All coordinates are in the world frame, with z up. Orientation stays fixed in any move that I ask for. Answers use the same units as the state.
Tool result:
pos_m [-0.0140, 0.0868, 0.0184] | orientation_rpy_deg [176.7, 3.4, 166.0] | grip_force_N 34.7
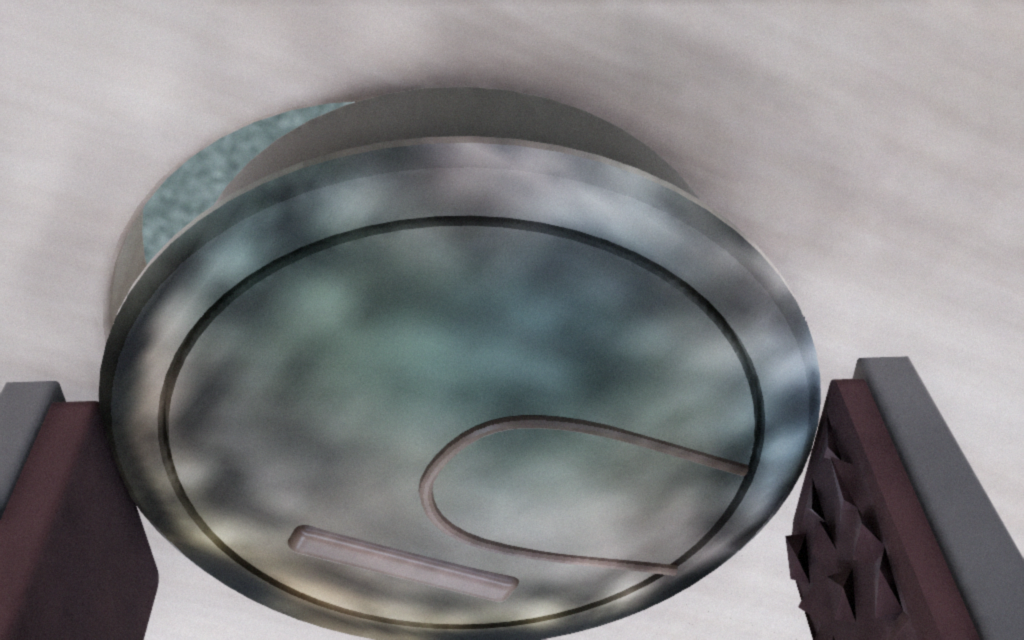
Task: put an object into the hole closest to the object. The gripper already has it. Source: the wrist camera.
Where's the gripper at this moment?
[-0.0140, 0.0868, 0.0184]
